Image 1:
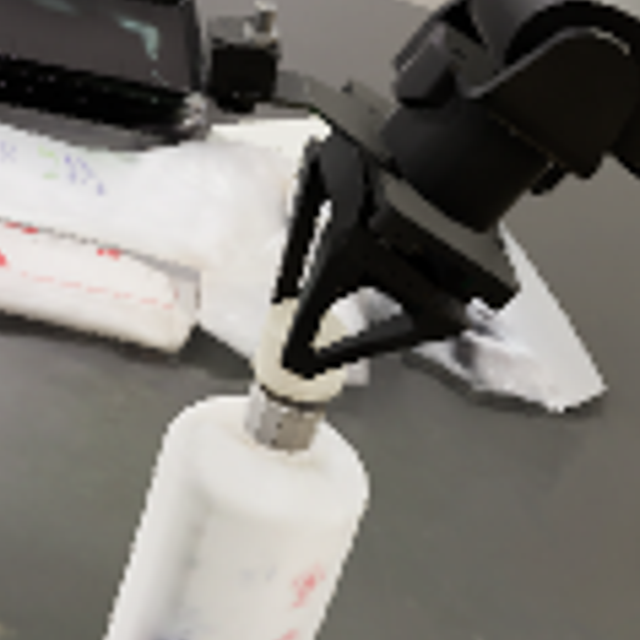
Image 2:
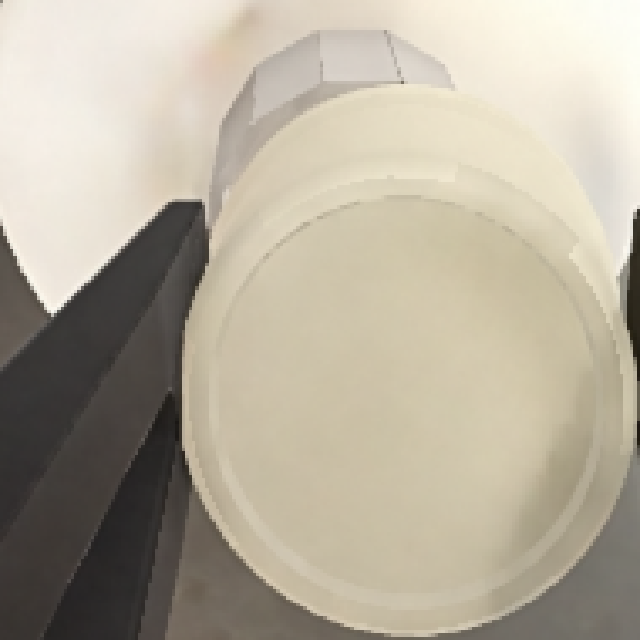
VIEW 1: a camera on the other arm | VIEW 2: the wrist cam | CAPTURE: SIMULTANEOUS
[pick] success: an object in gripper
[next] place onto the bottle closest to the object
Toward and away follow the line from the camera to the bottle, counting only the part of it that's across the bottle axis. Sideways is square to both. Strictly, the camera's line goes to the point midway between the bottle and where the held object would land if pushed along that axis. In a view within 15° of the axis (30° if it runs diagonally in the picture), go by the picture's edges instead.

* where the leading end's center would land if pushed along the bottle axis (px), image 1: [293, 388]

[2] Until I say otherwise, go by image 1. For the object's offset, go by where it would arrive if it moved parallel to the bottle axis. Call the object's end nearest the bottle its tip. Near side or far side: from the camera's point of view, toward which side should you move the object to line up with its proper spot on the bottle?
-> Near side

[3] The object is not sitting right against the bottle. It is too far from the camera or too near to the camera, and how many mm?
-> Too far from the camera, by 5.2 mm.
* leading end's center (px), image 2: [411, 285]
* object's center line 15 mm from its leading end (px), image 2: [407, 346]

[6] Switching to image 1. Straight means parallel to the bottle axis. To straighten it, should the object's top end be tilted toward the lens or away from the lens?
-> Away from the lens, 9 degrees.

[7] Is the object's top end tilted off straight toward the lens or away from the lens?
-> Toward the lens, 9 degrees.
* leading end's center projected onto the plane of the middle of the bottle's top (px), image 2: [402, 247]
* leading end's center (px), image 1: [298, 372]
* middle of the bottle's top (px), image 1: [289, 392]
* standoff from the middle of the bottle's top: 0.0083 m
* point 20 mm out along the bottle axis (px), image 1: [301, 354]

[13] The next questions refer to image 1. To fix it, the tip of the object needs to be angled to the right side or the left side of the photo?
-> It needs to be angled to the left side.

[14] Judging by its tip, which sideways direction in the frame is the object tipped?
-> Right
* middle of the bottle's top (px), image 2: [358, 227]

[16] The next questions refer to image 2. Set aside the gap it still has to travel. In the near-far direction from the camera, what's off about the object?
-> It's too far from the camera.

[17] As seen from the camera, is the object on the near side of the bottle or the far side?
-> far
